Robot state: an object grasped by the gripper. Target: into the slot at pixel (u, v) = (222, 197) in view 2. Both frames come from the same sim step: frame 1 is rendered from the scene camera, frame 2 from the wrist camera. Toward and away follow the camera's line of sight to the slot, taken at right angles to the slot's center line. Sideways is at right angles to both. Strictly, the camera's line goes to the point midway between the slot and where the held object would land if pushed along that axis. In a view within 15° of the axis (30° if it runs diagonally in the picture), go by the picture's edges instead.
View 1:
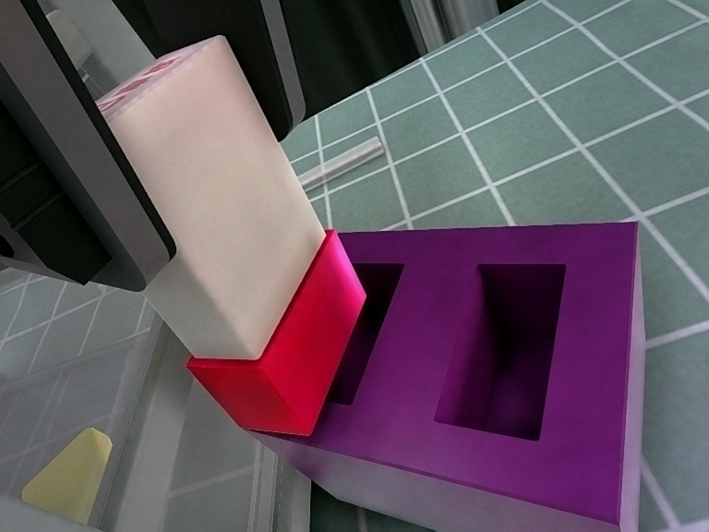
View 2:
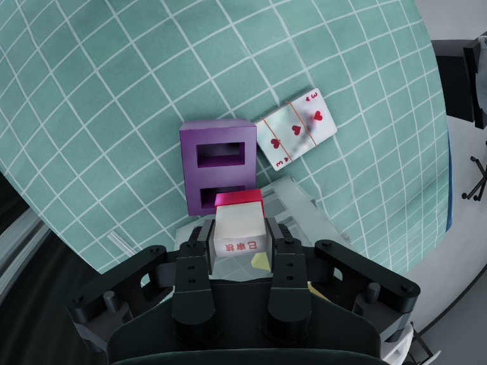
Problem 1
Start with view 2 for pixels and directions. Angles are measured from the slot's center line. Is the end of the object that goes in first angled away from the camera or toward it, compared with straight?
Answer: away
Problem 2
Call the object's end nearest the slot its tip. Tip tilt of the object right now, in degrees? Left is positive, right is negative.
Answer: -8°
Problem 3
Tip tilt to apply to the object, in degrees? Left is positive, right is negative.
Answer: +8°
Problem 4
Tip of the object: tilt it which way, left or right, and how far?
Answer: 8° to the left
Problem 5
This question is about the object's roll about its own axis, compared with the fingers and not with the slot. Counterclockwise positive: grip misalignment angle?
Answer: +6°
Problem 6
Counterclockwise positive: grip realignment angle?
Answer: -6°
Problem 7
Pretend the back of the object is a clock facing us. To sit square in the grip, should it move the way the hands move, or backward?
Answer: It should move the way the hands move, 6°.
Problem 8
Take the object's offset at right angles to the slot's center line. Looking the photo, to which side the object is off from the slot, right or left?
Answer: Right
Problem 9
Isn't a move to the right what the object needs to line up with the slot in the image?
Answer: No
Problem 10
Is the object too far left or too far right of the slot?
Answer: right
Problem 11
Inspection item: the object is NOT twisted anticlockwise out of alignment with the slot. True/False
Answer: False
